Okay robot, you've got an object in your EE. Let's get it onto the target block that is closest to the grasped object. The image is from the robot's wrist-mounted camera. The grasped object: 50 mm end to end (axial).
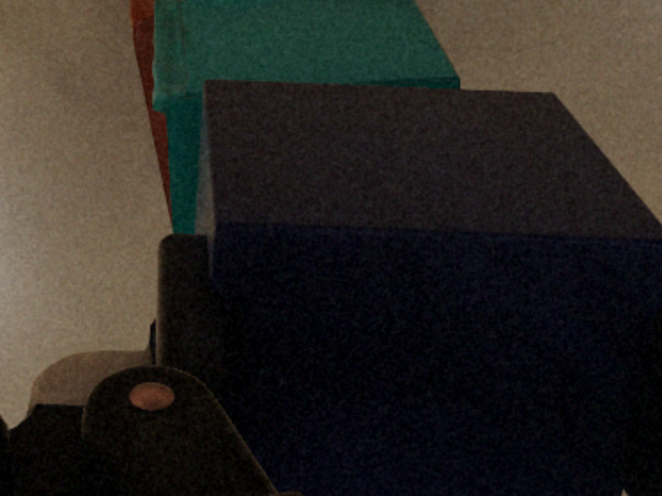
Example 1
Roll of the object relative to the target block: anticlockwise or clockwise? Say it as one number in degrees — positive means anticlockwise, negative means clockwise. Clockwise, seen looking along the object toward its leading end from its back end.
-6
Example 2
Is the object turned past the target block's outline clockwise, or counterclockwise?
clockwise
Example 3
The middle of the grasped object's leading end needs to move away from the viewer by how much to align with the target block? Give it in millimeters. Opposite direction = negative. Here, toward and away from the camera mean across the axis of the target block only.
0.1
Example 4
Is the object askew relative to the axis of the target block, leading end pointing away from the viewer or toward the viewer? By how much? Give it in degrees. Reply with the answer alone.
away, 4 degrees
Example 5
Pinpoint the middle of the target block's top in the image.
(307,217)
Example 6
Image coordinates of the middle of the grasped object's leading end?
(361,242)
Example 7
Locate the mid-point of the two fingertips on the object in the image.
(397,302)
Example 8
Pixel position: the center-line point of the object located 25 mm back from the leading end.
(385,324)
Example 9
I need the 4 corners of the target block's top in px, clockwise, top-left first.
(152,95), (463,74), (450,329), (169,345)
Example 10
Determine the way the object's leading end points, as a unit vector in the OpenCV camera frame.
[0.03, -0.41, 0.91]
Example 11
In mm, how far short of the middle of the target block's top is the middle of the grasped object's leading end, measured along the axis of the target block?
12.0 mm
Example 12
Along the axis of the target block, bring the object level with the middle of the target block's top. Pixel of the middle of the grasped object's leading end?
(349,205)
